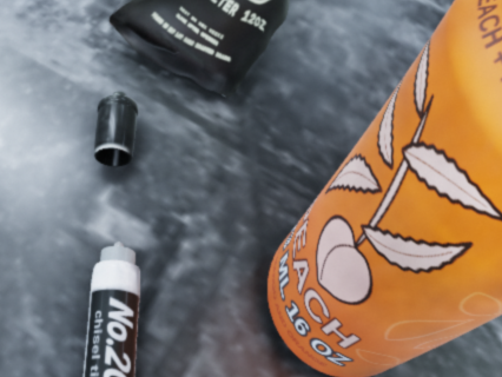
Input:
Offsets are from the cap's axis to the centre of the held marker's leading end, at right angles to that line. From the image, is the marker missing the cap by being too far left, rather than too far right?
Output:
No
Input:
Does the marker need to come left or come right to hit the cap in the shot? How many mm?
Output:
Left, 5.3 mm
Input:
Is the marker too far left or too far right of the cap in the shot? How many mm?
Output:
Right, 5.3 mm
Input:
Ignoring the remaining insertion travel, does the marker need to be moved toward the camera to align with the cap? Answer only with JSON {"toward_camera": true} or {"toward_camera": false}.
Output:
{"toward_camera": false}
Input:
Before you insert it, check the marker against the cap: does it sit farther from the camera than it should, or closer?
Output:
Closer
